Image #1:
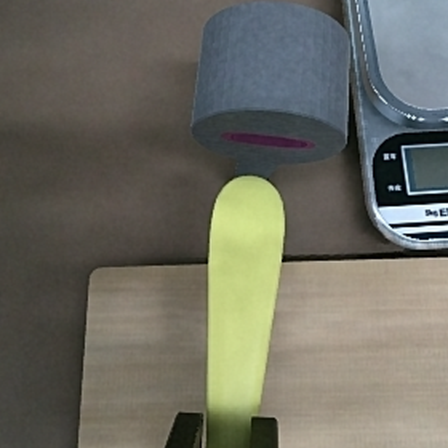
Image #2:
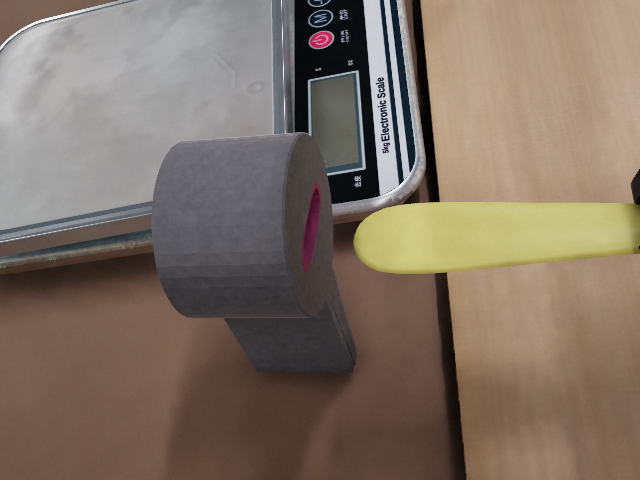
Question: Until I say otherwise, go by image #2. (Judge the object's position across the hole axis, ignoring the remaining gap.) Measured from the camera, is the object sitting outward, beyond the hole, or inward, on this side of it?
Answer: Inward
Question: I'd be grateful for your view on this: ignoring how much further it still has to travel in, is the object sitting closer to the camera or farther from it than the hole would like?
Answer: closer
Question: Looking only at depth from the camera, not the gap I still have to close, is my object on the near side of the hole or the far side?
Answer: It's on the near side.
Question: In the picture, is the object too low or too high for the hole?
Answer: It's too low in the picture.
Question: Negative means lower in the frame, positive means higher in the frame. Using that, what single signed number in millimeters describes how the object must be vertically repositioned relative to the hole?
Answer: +4.5 mm
